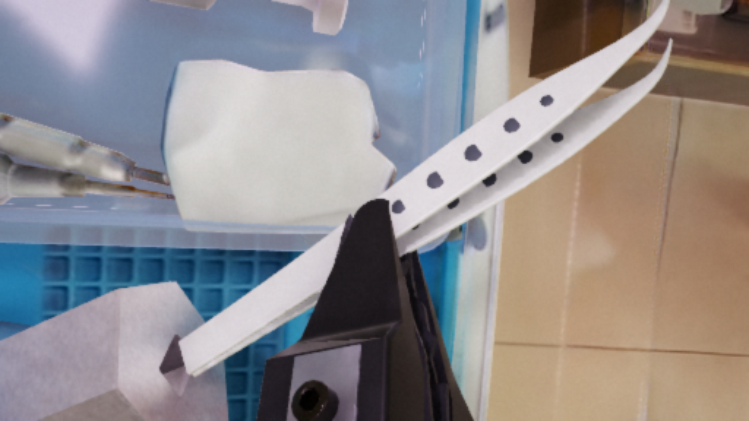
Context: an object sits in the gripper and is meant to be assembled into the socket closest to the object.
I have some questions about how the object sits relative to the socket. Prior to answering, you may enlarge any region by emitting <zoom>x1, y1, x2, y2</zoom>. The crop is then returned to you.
<zoom>90, 191, 320, 421</zoom>
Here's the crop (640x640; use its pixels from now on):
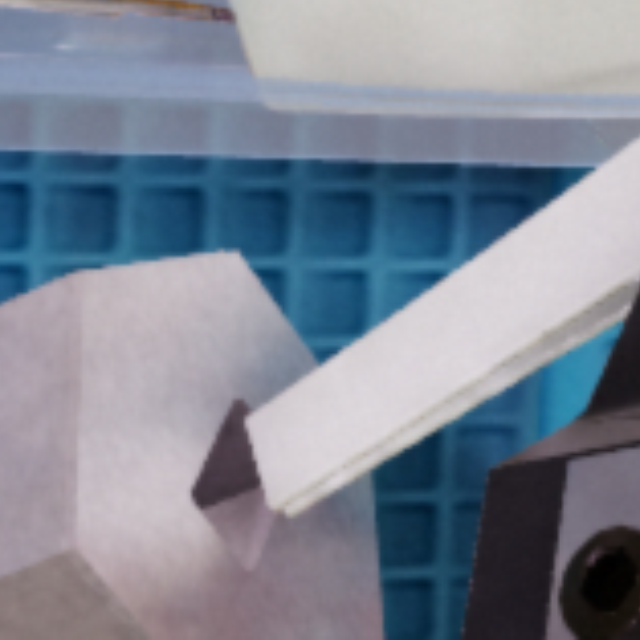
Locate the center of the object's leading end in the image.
(269, 466)
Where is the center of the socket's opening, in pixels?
(244, 481)
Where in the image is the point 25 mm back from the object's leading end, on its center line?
(571, 270)
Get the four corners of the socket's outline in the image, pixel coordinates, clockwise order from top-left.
(237, 392), (295, 468), (251, 575), (187, 495)
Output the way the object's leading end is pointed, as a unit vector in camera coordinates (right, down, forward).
[-0.83, 0.55, 0.08]
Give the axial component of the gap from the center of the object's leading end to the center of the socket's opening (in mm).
2.2 mm
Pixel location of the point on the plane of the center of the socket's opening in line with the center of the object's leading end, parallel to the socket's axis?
(242, 477)
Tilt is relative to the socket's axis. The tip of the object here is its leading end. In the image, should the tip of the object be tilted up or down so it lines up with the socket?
up
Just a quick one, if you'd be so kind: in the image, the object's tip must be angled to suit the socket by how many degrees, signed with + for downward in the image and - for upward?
-10°
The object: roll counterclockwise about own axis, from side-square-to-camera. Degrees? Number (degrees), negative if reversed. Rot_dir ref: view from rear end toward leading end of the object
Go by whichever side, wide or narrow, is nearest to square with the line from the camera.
-33
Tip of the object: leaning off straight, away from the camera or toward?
Toward
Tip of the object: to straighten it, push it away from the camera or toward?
Away
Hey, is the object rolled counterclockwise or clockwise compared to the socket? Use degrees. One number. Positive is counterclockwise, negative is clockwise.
+33
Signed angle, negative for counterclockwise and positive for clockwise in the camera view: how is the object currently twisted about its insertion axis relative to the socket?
-33°
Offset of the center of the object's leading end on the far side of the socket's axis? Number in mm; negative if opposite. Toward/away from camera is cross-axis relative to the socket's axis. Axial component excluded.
-0.1
